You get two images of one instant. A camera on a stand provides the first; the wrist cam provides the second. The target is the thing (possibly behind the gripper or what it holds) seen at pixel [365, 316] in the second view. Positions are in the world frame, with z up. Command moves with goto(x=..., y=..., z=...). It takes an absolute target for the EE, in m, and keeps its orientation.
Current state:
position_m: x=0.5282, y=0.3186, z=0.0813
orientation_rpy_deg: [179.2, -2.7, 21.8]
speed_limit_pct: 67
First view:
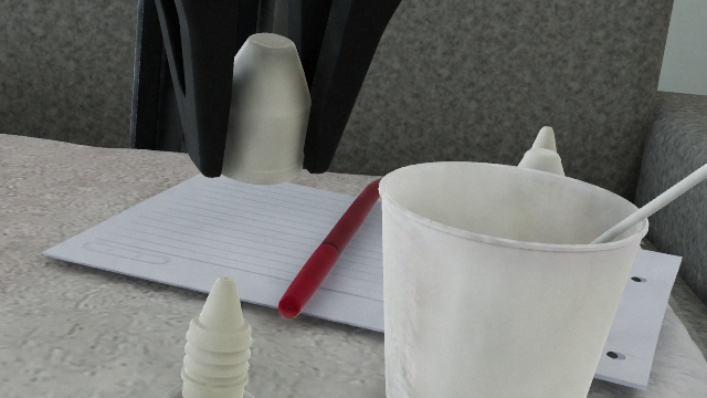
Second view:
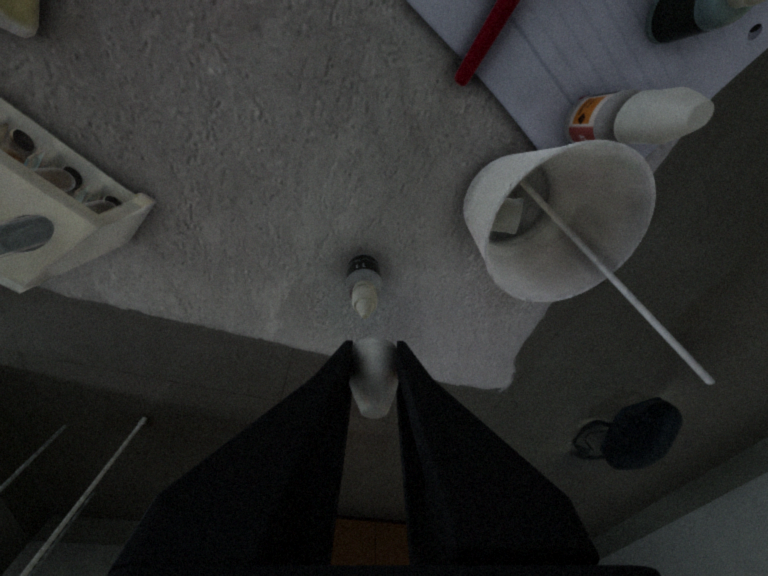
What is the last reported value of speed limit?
67%

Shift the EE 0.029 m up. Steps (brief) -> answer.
Now at x=0.5282, y=0.3186, z=0.0813
Move by x=0.0000, y=0.0000, z=0.0290
x: 0.5282 + 0.0000 = 0.5282
y: 0.3186 + 0.0000 = 0.3186
z: 0.0813 + 0.0290 = 0.1103
Answer: goto(x=0.5282, y=0.3186, z=0.1103)

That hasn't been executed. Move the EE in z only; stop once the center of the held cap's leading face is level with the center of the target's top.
goto(x=0.5282, y=0.3186, z=0.0565)
